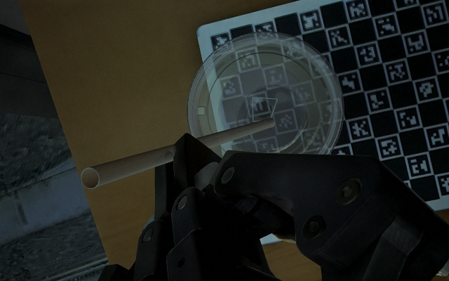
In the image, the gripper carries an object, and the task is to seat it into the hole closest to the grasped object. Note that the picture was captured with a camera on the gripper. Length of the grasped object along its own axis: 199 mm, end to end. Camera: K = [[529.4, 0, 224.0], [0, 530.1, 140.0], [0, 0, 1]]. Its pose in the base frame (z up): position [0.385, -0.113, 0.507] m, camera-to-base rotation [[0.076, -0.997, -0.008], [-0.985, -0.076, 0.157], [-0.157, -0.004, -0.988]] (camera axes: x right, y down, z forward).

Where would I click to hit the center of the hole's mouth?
(263, 107)
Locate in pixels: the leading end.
(270, 122)
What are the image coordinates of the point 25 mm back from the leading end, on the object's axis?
(259, 125)
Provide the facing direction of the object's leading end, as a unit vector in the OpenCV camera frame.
[0.33, -0.11, 0.94]
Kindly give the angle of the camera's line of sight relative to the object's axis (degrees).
15
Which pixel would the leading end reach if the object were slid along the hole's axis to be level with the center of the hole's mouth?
(271, 123)
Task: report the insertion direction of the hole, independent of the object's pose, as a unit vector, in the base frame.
[0.00, 0.00, -1.00]
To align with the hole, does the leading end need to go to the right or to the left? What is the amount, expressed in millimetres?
5.2 mm left
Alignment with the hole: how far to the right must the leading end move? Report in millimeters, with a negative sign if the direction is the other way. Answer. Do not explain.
-5.2
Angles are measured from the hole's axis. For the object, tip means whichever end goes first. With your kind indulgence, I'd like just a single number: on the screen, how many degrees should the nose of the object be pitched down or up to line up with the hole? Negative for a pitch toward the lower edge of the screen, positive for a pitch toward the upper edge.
-6°
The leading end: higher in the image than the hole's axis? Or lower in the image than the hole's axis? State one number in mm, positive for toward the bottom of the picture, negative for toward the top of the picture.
10.3
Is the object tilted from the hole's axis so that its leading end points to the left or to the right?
right
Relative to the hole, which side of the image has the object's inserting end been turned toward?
Right
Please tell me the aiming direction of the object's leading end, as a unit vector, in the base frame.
[0.13, -0.17, -0.98]
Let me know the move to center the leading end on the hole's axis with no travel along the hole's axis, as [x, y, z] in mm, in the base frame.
[9.9, 5.9, 0.0]
